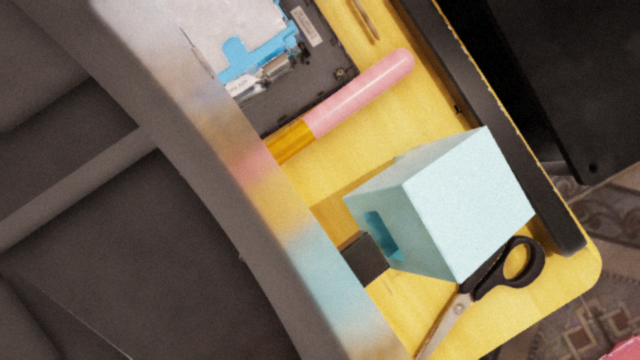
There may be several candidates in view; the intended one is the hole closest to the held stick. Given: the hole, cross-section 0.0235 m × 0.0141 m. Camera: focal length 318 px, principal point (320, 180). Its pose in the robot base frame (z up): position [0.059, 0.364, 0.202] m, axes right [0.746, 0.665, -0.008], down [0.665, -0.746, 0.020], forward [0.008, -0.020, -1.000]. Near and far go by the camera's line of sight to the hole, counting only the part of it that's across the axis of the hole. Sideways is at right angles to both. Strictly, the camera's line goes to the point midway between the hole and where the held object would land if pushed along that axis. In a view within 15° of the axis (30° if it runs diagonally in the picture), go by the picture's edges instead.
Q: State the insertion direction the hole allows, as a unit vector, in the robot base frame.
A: [0.27, 0.89, -0.37]
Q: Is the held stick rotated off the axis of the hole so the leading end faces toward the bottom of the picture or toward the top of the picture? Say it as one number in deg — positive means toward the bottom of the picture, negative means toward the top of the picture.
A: -0.1
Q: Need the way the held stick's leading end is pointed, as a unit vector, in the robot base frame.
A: [0.24, 0.95, -0.20]
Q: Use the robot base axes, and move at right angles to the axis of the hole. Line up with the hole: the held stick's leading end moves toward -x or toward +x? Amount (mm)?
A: -x, 3 mm
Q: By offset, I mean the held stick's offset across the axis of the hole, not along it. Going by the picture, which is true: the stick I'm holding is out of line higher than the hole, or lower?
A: lower
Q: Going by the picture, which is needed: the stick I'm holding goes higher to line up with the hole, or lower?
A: higher
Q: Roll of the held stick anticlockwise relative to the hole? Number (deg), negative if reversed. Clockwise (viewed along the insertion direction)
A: -0.6
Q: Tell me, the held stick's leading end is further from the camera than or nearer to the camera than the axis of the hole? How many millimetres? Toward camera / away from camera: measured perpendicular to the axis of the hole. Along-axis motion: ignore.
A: Further, 5 mm
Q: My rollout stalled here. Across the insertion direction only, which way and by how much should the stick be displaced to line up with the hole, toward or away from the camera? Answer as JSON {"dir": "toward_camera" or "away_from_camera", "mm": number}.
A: {"dir": "toward_camera", "mm": 5}
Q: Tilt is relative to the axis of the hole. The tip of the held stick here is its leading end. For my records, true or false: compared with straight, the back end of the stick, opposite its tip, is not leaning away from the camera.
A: False
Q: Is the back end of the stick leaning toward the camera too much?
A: No
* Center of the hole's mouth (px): (382, 235)
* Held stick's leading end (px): (375, 247)
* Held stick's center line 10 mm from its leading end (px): (357, 261)
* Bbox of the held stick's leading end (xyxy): [360, 228, 391, 266]
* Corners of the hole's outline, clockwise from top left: (361, 212), (376, 210), (406, 261), (387, 258)
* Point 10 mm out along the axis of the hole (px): (364, 249)
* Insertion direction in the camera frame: [0.80, -0.49, 0.35]
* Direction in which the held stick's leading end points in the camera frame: [0.81, -0.56, 0.18]
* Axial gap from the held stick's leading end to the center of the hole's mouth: 4 mm
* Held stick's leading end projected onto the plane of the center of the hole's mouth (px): (382, 242)
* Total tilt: 10.5°
